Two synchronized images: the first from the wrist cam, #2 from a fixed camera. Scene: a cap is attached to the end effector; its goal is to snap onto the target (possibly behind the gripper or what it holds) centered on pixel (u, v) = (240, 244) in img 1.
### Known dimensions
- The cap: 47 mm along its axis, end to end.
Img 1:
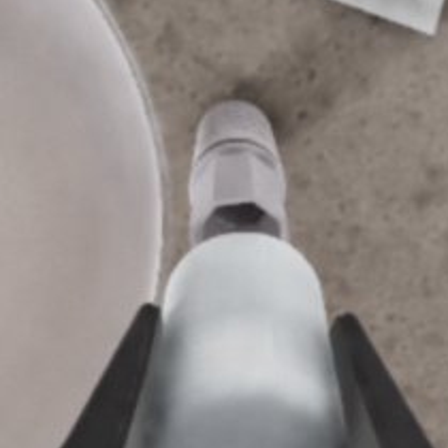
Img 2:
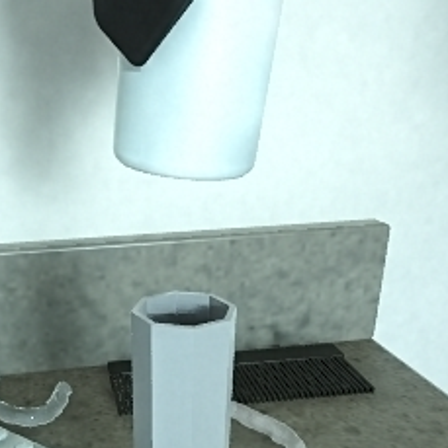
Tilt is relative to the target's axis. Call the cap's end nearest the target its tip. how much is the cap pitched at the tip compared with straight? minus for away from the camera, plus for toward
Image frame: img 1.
+7°
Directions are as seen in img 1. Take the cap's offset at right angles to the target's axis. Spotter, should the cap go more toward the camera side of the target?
No
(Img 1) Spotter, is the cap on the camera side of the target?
Yes
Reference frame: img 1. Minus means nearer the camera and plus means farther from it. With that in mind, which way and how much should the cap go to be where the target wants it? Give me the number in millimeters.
+1 mm
